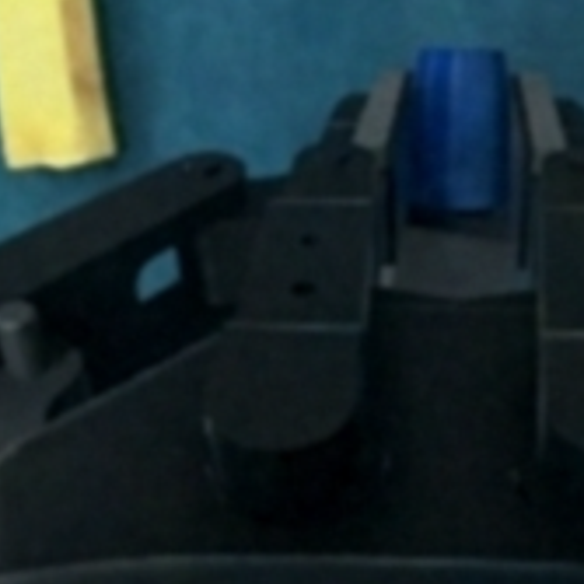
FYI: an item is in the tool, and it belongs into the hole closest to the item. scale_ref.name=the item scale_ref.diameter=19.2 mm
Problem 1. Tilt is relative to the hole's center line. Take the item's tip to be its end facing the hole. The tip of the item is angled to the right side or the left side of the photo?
It is angled to the right side.
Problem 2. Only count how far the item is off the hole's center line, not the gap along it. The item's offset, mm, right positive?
1.3 mm
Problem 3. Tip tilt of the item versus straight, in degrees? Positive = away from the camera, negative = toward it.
-14°
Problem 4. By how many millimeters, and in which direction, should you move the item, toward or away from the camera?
12.3 mm away from the camera
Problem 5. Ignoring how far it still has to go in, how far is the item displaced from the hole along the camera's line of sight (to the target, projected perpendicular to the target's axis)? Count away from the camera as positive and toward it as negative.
-12.3 mm
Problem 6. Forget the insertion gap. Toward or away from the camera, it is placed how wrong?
Too much toward the camera
